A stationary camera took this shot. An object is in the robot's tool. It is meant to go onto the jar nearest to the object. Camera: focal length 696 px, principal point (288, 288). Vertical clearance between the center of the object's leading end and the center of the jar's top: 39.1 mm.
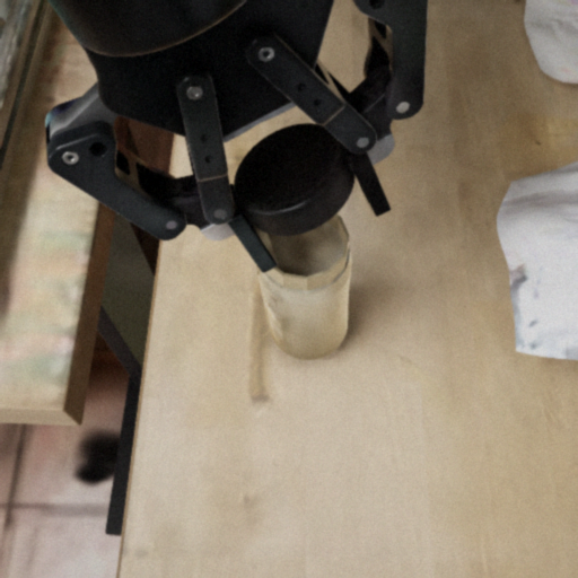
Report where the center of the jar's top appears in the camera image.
(303, 239)
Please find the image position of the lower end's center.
(300, 190)
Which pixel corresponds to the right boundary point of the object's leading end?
(355, 173)
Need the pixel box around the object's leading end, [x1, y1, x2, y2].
[248, 147, 355, 236]
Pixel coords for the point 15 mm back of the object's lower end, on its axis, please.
(286, 166)
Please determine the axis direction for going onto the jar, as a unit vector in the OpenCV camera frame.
[0.03, 0.45, 0.89]
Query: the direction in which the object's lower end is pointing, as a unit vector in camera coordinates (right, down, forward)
[0.38, 0.55, 0.74]
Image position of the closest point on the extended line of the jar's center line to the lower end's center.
(301, 191)
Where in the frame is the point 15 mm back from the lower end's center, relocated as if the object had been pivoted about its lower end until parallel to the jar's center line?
(299, 168)
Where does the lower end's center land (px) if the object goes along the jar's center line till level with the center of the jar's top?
(302, 238)
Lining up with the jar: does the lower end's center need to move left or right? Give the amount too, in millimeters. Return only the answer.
Right, 0.6 mm
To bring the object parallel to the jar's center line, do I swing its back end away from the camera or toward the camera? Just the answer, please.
Toward
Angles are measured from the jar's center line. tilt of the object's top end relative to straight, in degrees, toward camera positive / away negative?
-10°
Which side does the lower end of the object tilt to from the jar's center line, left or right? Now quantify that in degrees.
Right, 20 degrees
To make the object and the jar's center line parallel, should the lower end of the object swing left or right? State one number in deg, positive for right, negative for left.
-20
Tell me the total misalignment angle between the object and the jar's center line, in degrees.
23 degrees
